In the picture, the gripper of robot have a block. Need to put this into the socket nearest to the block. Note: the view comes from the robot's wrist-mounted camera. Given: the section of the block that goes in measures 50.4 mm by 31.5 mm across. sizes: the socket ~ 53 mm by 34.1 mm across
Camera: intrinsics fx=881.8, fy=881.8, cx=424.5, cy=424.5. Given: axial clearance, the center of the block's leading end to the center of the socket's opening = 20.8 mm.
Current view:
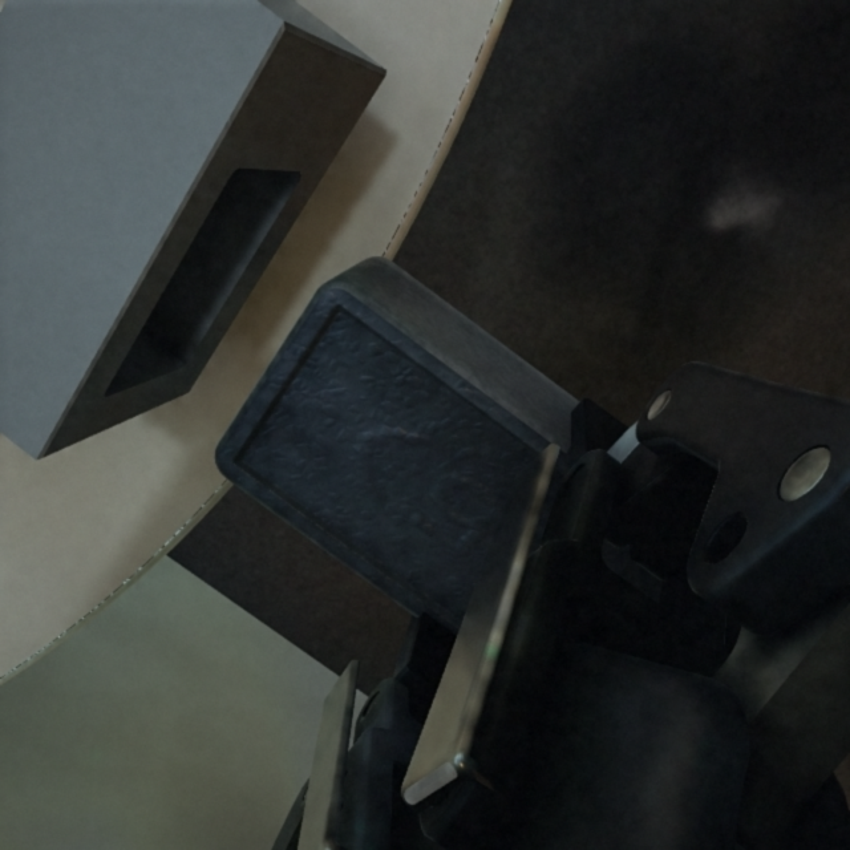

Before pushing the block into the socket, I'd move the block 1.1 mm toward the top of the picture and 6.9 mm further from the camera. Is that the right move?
Not yet. That move goes the wrong way. Swing the block's tail end 4 degrees nearer to the camera, pivoting on its leading end. Twist it 3 degrees clockwise, as seen from its tail end. Move the block 1.1 mm toward the top of the picture and 6.9 mm nearer to the camera. Then push it straight in.
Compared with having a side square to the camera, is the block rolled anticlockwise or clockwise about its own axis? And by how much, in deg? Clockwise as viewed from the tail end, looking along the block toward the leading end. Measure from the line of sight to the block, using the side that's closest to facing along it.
Anticlockwise, 24 degrees
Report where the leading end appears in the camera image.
(289, 351)
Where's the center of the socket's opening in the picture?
(206, 280)
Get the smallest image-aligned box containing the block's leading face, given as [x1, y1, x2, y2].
[206, 250, 369, 458]
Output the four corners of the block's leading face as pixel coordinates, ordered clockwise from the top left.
(323, 275), (369, 250), (263, 410), (206, 458)
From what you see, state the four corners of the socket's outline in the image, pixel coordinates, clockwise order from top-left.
(235, 167), (304, 171), (185, 366), (101, 399)
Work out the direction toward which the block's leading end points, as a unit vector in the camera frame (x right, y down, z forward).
[-0.80, -0.60, -0.03]
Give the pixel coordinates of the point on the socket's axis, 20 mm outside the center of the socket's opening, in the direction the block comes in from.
(284, 340)
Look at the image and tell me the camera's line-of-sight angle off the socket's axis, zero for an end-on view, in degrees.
72 degrees
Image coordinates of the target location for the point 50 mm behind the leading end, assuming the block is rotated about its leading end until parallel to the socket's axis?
(478, 497)
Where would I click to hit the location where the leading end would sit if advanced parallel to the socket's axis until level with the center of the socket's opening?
(212, 291)
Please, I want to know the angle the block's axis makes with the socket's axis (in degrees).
4 degrees
